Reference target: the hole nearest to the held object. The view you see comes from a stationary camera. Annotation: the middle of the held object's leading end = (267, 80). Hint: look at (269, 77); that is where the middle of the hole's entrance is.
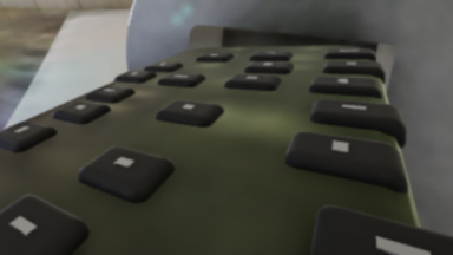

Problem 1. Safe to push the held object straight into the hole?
Not yet. Roll the held object 10° clockwise, as seen from its tail end. Then push it straight in.
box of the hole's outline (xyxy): [187, 25, 396, 140]
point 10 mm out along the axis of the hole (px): (260, 90)
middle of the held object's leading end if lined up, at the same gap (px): (267, 80)
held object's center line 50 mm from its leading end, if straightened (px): (171, 212)
